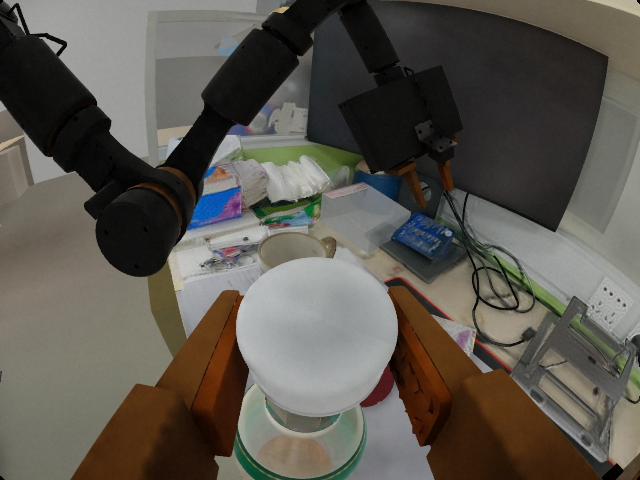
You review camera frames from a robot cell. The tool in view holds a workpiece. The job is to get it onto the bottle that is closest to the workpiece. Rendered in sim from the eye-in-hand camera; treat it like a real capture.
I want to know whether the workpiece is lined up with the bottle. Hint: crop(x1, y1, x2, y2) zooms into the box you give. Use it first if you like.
crop(140, 210, 410, 480)
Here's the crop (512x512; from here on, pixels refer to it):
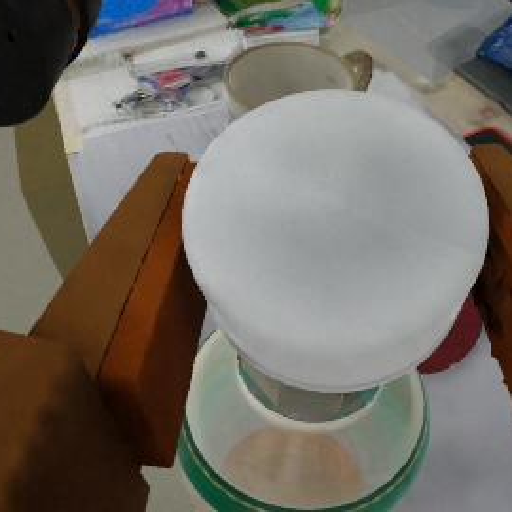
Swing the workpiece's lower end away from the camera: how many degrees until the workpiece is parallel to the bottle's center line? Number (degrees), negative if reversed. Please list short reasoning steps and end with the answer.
Lower end at [334, 266]
10 mm back along its center line: [335, 229]
If it were straight, that would be at [344, 214]
The difference has a component of 15.1 px nearer to the camera
At about 7.48 px/mm, that's 15.1 / 7.48 = 2.0 mm
Its back end leans asin(2.0 / 10) = 12° that way, so its lower end points further from the camera
=> -12
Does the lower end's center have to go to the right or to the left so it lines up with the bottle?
Left
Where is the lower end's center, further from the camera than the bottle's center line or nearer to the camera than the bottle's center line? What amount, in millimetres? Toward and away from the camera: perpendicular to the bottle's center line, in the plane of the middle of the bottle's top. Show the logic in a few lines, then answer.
Lower end at [334, 266], bottle at [315, 332]
Gap along the axis ≈ 26.4 mm
Pushed straight on, it lands at [317, 355]
Its miss has a component of 23.1 px nearer to the camera
Scale that way ≈ 5.43 px/mm
Offset = 23.1 / 5.43 = 4.3 mm
=> 4.3 mm nearer
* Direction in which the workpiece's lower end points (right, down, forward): [-0.02, 0.72, 0.69]
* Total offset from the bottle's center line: 4.4 mm
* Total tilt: 12 degrees
